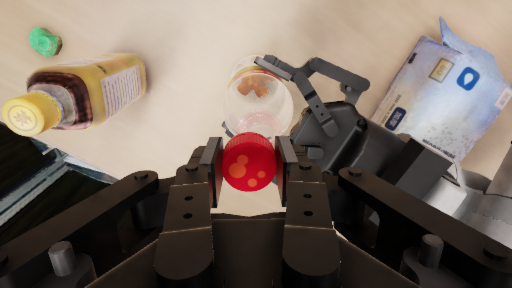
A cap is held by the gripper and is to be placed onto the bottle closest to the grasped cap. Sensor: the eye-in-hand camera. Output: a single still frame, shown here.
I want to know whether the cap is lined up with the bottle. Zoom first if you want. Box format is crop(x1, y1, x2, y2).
crop(190, 90, 300, 200)
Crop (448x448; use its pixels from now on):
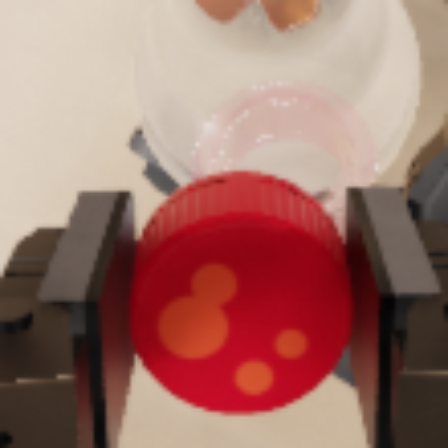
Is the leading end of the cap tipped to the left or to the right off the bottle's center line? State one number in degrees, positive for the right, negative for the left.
0
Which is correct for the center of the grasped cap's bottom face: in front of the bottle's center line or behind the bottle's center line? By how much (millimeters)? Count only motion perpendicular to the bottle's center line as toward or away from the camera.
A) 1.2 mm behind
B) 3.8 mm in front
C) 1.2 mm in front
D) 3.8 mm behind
B
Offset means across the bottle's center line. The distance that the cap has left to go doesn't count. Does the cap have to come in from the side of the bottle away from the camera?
No
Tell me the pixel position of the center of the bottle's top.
(287, 202)
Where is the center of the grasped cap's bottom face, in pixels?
(240, 270)
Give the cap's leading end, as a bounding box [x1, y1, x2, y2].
[134, 170, 345, 363]
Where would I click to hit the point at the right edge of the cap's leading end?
(346, 260)
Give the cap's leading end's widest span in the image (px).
212 px
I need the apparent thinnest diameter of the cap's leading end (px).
192 px
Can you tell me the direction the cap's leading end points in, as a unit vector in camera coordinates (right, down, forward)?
[-0.04, -0.37, 0.93]
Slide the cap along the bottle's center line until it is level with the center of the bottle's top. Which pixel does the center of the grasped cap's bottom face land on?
(237, 185)
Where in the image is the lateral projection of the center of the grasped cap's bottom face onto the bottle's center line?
(300, 289)
